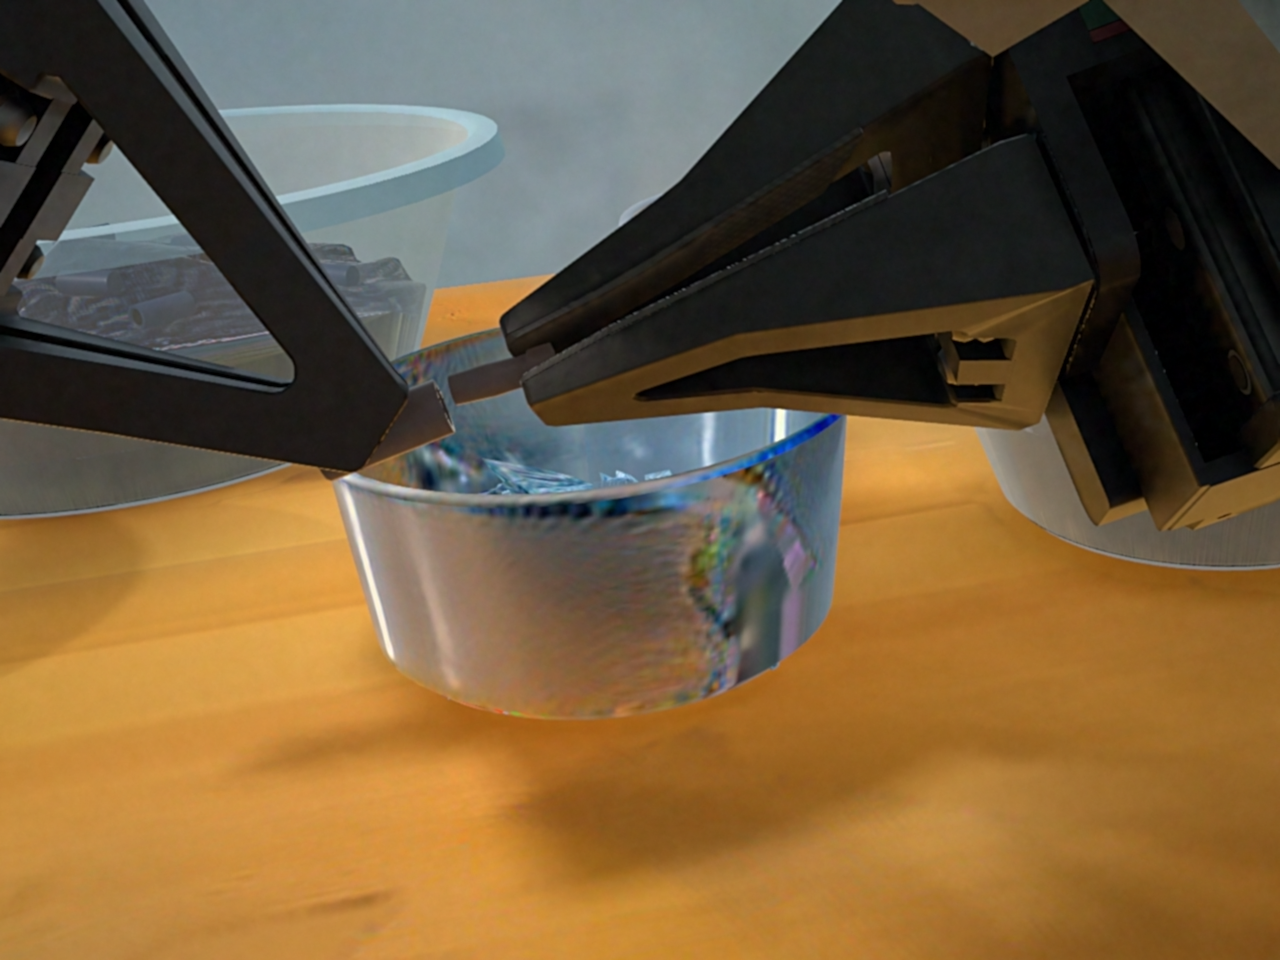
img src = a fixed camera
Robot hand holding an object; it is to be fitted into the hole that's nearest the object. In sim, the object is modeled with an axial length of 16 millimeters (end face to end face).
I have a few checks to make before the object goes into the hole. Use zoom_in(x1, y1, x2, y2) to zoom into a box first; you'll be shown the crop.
zoom_in(380, 320, 530, 470)
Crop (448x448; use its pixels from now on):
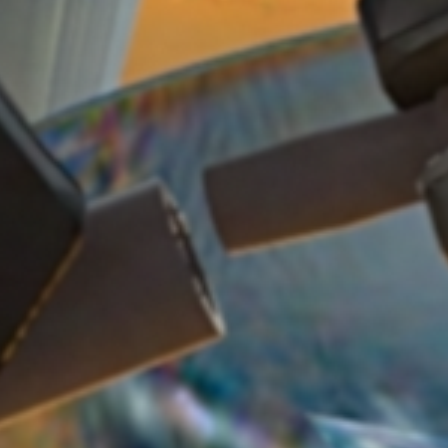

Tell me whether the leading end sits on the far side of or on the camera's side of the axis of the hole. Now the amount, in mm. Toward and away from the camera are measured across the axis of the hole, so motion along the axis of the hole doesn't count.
Far side, 0.6 mm

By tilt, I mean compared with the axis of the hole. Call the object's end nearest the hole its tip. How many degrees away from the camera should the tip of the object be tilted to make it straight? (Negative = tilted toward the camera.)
-3.4°

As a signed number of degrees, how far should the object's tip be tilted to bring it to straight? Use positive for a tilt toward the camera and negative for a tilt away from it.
+3.4°
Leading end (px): [215, 211]
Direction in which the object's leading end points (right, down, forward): [-0.96, 0.27, 0.04]
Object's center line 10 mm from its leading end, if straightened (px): [403, 139]
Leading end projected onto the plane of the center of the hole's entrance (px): [179, 225]
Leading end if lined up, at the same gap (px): [227, 243]
